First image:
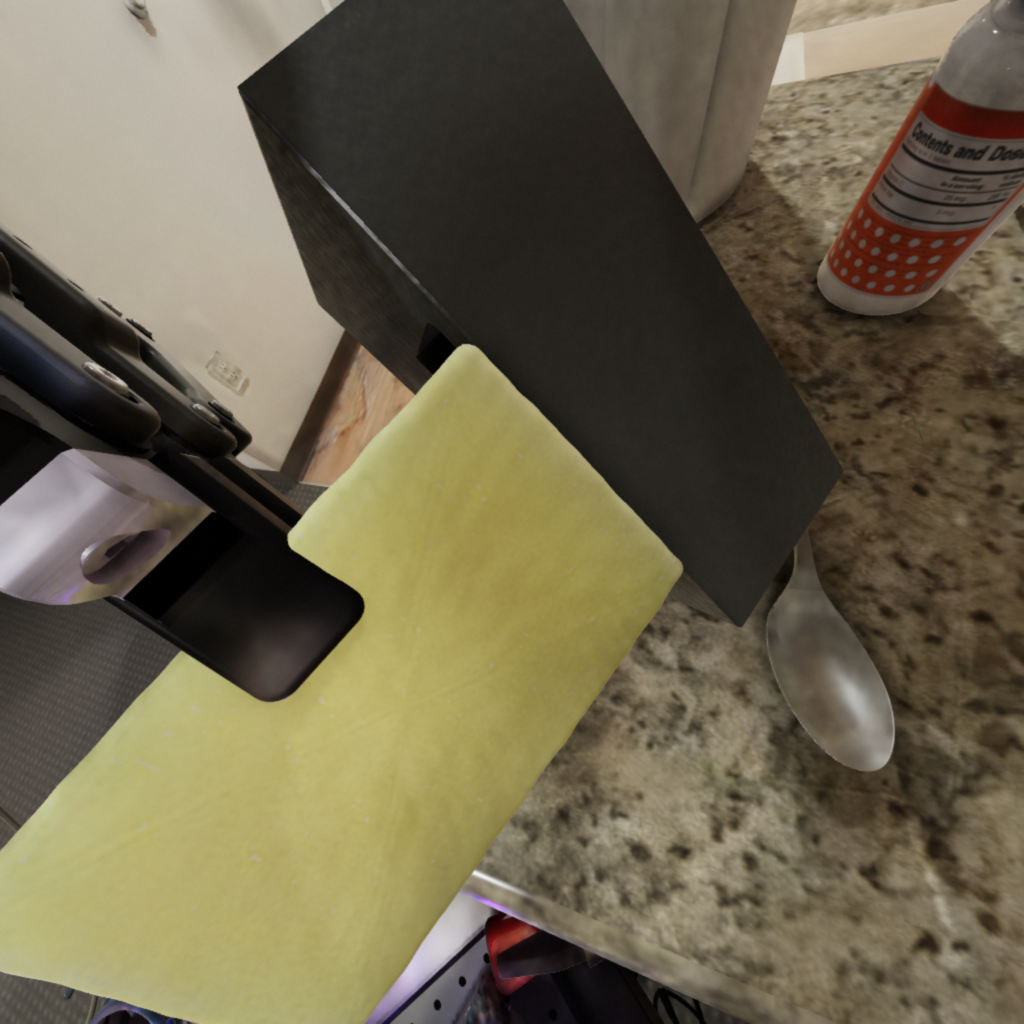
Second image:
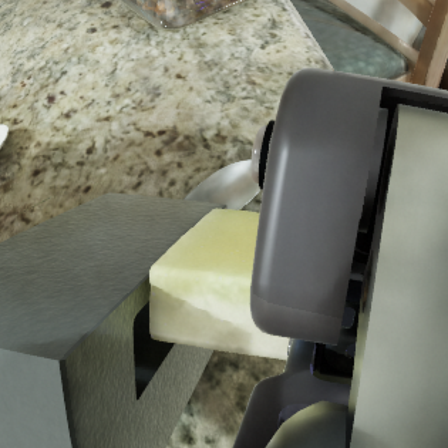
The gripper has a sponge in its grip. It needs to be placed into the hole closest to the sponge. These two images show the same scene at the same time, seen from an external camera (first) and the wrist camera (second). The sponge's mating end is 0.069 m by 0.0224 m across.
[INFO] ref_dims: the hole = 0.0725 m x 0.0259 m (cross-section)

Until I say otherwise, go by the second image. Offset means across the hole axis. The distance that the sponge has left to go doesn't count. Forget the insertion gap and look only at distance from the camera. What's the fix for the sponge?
Move it toward the camera.
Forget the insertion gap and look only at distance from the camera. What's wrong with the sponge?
Too far from the camera.
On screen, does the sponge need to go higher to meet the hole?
No
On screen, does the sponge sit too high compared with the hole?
Yes
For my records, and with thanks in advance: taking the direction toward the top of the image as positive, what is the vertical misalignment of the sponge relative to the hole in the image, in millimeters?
+15 mm
